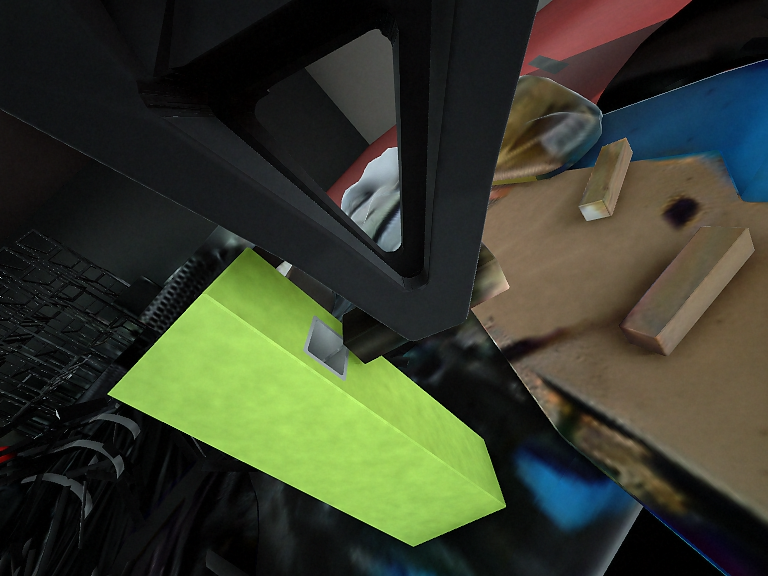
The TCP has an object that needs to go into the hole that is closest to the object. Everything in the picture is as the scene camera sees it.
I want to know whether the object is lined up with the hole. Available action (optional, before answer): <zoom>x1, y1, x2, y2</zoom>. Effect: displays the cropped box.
<zoom>270, 290, 400, 420</zoom>
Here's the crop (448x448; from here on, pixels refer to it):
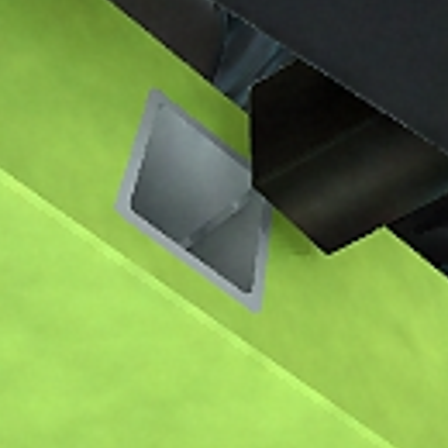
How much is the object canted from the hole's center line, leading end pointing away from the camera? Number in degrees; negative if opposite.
-6
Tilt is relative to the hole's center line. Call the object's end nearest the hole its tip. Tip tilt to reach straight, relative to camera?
6° away from the camera.
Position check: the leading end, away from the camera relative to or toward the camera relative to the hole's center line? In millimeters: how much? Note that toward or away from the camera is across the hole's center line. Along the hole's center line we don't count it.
away, 5.4 mm
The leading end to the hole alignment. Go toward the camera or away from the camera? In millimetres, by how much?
toward, 5.4 mm
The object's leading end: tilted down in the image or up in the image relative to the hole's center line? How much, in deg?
up, 8°
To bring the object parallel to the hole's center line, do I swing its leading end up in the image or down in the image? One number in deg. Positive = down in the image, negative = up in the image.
8
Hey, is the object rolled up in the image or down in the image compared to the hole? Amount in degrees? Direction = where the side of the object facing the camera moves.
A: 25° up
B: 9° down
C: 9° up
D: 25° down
B
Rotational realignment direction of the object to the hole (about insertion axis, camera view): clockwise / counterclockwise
clockwise
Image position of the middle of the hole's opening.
[203, 195]
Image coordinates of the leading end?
[285, 171]
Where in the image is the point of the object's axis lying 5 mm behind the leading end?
[340, 141]
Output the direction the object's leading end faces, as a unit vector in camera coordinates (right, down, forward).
[-0.84, 0.49, 0.22]
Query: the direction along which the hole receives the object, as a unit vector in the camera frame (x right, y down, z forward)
[-0.74, 0.59, 0.31]
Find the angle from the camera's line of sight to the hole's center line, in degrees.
57°
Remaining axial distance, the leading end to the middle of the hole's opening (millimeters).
3.5 mm
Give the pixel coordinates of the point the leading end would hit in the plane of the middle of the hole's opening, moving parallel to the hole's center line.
[253, 196]
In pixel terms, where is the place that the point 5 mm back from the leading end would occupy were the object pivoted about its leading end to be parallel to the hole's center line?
[332, 135]
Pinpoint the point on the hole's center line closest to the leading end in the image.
[237, 169]
